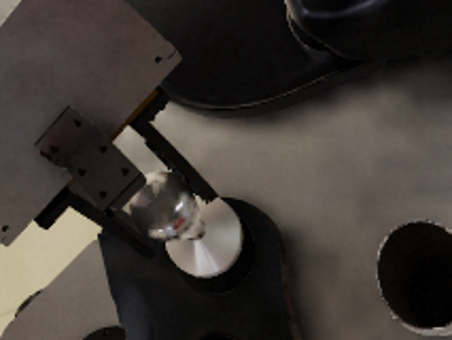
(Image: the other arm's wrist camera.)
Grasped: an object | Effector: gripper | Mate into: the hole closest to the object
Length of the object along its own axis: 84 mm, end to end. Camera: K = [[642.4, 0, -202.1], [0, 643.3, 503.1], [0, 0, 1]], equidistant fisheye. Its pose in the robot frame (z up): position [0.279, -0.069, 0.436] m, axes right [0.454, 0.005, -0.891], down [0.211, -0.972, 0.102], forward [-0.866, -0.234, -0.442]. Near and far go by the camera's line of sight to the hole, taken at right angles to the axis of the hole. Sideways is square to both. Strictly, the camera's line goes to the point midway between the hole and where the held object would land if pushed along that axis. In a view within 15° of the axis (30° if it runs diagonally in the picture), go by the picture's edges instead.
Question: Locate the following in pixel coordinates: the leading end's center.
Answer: (204, 236)

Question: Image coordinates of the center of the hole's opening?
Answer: (212, 248)

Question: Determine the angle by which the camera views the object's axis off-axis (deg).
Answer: 24.2°

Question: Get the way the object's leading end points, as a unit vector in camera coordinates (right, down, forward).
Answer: [0.82, -0.08, 0.56]

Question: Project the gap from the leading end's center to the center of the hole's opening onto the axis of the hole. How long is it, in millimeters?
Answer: Unclear at this size: probably 0 to 37 mm. A closer look would help.

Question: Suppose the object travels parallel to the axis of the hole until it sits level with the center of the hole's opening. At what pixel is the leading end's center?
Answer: (210, 239)

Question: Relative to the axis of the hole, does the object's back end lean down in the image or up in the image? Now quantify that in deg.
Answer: up, 5.3°

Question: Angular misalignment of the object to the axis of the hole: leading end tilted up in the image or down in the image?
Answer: down

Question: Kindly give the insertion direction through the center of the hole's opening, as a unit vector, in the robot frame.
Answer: [0.00, 0.00, -1.00]

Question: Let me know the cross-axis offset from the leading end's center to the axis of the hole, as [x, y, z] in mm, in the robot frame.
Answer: [0.9, -6.7, 0.0]

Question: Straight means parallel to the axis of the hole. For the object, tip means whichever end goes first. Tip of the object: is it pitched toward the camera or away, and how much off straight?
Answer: Away, 5.9°

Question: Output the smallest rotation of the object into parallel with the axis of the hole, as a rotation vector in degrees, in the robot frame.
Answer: [3, -7, 0]

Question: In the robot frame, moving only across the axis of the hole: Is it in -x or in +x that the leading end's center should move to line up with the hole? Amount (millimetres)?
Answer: +x, 0.9 mm
